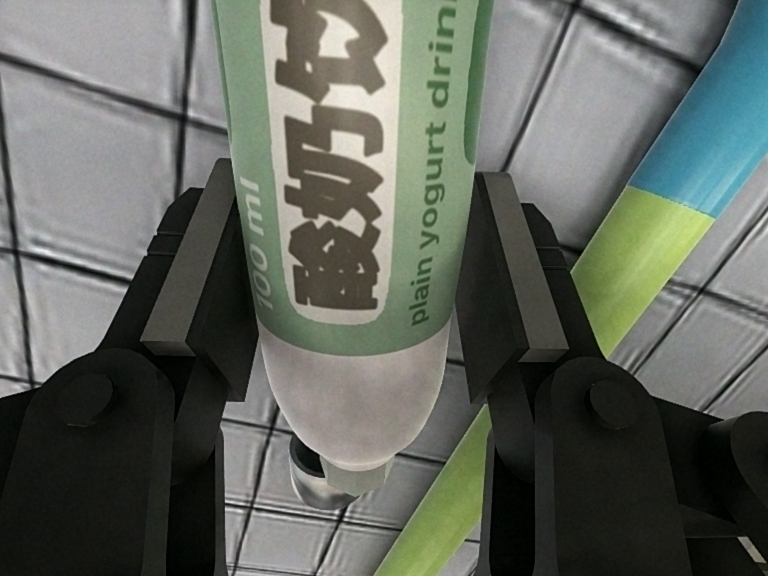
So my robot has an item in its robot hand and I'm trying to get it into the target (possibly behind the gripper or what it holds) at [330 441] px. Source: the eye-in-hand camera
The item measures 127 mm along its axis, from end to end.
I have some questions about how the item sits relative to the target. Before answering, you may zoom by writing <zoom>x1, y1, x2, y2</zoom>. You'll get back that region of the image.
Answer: <zoom>110, 146, 540, 576</zoom>
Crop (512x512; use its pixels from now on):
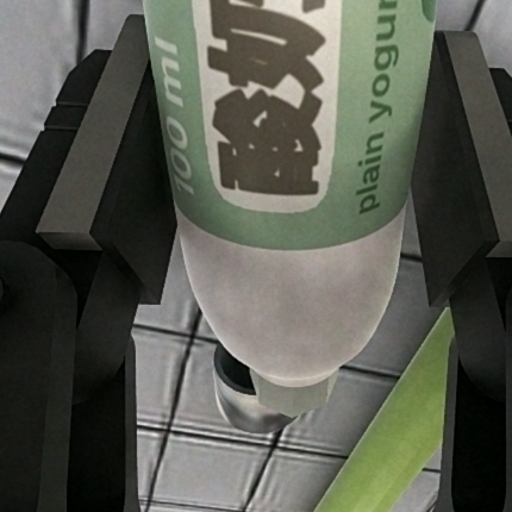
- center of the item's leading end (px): [294, 374]
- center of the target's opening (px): [262, 352]
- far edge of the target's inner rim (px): [263, 320]
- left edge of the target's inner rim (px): [219, 355]
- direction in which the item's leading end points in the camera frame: [-0.05, 0.86, 0.51]
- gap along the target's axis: 5.9 mm
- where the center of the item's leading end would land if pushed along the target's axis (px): [294, 391]

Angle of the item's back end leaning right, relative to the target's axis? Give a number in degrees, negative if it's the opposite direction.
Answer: 0

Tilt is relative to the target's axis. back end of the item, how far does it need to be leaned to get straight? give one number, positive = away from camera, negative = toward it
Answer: +4°

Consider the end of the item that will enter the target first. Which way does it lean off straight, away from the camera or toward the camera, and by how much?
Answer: Away from the camera, 4°

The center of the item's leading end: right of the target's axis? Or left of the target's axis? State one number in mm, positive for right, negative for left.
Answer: 7.4

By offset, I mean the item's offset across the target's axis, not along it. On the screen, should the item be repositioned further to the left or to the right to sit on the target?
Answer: It should be repositioned further to the left.

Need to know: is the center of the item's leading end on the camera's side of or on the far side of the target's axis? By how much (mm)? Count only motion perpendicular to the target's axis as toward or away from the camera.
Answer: camera's side, 11.7 mm

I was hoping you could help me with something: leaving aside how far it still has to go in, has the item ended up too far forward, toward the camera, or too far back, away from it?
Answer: forward
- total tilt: 4°
